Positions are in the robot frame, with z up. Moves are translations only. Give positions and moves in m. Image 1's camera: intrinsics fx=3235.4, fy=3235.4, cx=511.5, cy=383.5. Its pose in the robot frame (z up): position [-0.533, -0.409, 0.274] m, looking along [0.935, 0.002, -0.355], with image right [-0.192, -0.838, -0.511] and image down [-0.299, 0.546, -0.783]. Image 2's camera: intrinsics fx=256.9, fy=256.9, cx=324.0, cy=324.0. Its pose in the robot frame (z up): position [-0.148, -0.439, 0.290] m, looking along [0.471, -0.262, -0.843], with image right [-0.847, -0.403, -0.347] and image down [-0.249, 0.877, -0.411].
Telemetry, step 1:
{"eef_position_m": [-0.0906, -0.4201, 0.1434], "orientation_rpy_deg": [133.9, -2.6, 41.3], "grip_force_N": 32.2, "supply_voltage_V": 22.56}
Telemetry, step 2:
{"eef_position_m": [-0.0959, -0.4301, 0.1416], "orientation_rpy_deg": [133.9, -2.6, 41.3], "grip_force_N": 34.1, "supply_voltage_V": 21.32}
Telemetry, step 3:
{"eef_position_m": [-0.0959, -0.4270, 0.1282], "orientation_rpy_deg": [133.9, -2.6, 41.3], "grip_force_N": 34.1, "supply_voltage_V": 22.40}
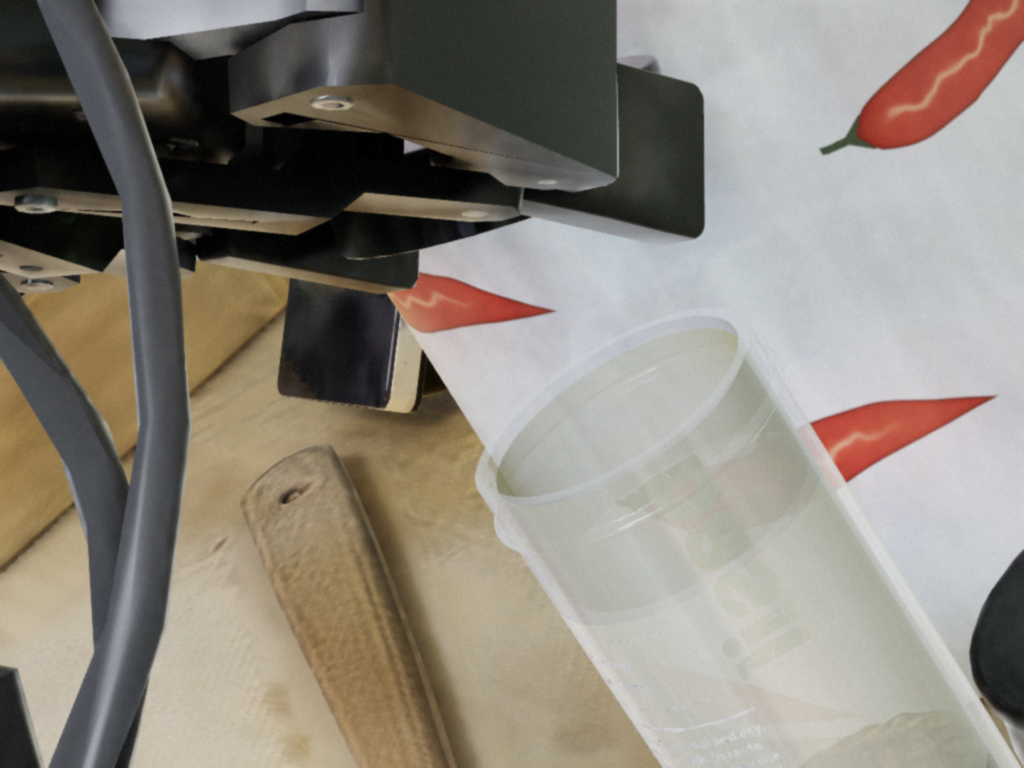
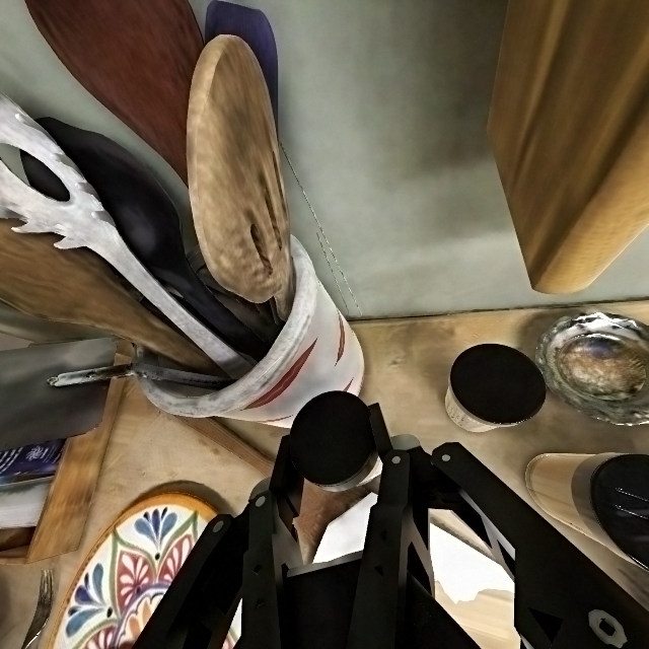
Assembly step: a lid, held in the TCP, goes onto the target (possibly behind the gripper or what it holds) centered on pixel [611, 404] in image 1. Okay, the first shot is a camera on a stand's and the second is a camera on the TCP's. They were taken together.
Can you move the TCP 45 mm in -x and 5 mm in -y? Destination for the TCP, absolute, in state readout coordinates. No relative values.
[-0.1409, -0.4320, 0.1282]
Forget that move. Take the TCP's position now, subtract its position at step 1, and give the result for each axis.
[-0.0053, -0.0069, -0.0152]
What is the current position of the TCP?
[-0.0959, -0.4270, 0.1282]
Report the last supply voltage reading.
22.40 V
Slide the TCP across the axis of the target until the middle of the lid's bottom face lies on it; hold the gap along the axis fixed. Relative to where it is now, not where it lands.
[0.0017, 0.0039, 0.0000]
